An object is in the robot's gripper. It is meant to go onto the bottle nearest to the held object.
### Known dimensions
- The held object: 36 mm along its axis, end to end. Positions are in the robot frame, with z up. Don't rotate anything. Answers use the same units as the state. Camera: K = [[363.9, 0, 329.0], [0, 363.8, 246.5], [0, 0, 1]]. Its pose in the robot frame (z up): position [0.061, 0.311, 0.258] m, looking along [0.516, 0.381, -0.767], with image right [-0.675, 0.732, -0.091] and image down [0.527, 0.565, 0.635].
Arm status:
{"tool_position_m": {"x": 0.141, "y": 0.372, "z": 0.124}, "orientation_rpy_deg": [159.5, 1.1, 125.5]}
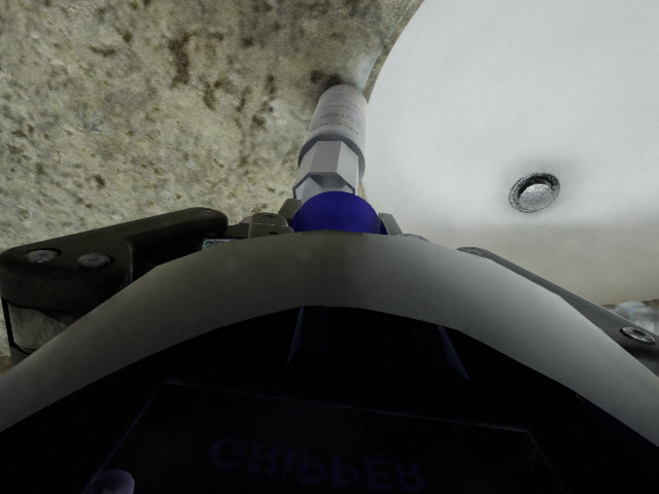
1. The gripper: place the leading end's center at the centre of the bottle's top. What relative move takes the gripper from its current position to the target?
{"x": 0.002, "y": -0.008, "z": -0.015}
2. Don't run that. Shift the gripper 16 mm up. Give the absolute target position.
{"x": 0.141, "y": 0.372, "z": 0.140}
